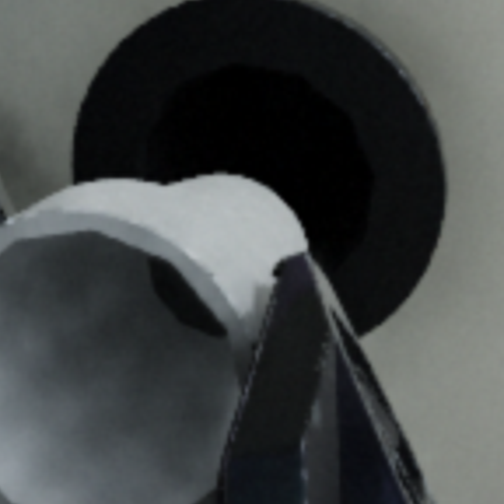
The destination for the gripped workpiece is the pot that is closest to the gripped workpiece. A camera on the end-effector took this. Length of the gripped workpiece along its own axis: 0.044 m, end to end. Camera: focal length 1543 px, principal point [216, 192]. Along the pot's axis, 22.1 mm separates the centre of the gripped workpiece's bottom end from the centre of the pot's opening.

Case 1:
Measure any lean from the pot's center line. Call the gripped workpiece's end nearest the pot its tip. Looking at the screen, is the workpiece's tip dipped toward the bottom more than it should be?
Yes
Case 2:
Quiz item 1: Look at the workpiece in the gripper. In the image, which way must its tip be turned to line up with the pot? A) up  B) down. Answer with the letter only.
A
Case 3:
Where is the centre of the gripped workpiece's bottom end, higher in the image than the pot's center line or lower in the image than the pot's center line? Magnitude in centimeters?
0.19 cm lower
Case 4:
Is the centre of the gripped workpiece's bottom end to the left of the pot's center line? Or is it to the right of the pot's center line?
Right
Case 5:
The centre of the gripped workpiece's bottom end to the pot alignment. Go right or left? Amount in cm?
0.26 cm left
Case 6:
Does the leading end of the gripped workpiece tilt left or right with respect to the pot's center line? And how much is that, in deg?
1.3 degrees right
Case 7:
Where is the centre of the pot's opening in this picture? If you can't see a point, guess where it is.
[251, 183]
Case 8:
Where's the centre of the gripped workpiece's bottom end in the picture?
[226, 257]
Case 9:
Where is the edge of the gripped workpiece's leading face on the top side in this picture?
[228, 172]
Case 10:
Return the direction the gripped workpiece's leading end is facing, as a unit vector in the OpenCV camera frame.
[0.29, -0.22, 0.93]
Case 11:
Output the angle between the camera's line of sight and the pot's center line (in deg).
22.9
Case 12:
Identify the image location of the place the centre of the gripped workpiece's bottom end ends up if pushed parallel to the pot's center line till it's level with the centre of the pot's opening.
[271, 199]
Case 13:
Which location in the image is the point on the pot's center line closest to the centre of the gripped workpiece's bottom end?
[204, 240]
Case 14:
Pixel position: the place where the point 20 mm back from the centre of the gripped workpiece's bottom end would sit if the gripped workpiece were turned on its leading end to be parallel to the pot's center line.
[176, 323]
